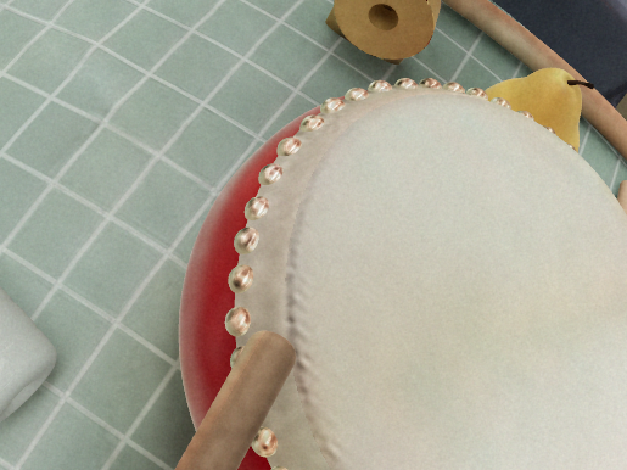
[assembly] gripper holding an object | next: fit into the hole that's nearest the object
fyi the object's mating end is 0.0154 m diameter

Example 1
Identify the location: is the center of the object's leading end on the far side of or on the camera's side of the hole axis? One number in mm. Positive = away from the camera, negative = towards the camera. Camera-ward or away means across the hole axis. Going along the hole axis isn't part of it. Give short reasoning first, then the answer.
Leading end at (278, 339), hole at (383, 17)
Gap along the axis ≈ 242.6 mm
Pushed straight in, it lands at (410, 19)
Its miss has a component of 8.9 px towards the camera
Scale that way ≈ 1.42 px/mm
Offset = 8.9 / 1.42 = 6.3 mm
Final answer: -6.3
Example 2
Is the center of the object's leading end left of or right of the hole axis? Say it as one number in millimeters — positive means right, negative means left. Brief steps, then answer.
Leading end at (278, 339), hole at (383, 17)
Gap along the axis ≈ 242.6 mm
Pushed straight in, it lands at (410, 19)
Its miss has a component of 26.1 px right
Scale that way ≈ 1.79 px/mm
Offset = 26.1 / 1.79 = 14.6 mm
Final answer: 14.6
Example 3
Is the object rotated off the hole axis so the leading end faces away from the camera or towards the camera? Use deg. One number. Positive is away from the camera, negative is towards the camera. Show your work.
Leading end at (278, 339)
30 mm back along its center line: (230, 425)
If it were straight, that would be at (239, 424)
The difference has a component of 6.3 px away from the camera
At about 1.29 px/mm, that's 6.3 / 1.29 = 4.9 mm
Its tail end leans asin(4.9 / 30) = 9° that way, so its leading end points towards the camera
Final answer: -9
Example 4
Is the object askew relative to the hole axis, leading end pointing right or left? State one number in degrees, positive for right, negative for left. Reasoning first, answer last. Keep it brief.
Leading end at (278, 339)
30 mm back along its center line: (230, 425)
If it were straight, that would be at (239, 424)
The difference has a component of 7.2 px left
At about 3.56 px/mm, that's 7.2 / 3.56 = 2.0 mm
Its tail end leans asin(2.0 / 30) = 4° that way, so its leading end points right
Final answer: 4
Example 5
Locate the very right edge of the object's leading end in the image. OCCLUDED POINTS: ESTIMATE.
(297, 350)
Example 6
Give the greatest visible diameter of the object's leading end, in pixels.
43 px
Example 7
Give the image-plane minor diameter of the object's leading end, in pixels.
16 px
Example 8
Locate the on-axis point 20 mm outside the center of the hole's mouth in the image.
(377, 29)
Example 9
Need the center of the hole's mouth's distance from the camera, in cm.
36.2 cm
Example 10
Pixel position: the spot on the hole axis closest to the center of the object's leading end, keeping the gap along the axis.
(230, 328)
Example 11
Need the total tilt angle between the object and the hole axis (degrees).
10°
